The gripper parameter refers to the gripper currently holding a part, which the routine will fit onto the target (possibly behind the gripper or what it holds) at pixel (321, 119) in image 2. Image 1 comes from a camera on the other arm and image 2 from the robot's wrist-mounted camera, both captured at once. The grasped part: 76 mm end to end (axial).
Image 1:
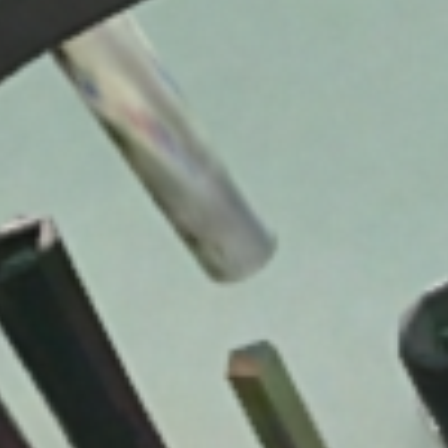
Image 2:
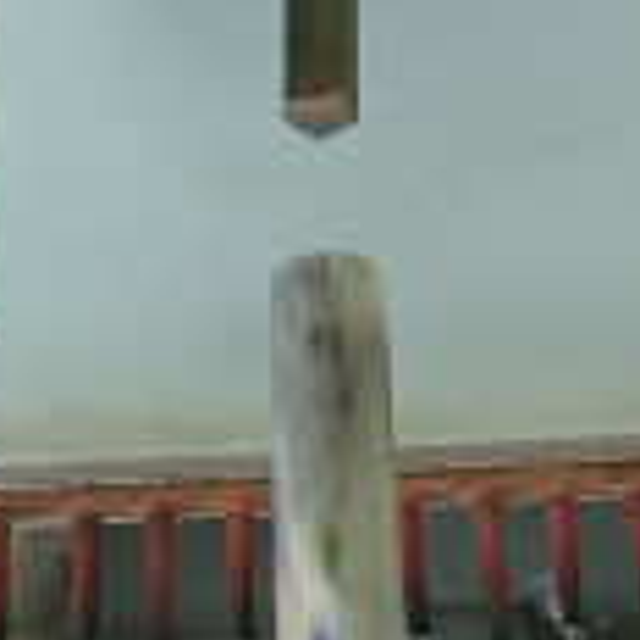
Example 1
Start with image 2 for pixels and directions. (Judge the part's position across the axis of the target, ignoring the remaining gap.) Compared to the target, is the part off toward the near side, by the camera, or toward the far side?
Toward the far side, 7.4 mm.
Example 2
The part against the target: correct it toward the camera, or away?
toward the camera
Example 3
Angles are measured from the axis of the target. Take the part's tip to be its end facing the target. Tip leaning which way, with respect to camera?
Away from the camera.
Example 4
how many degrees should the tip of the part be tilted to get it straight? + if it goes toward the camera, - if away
+7°
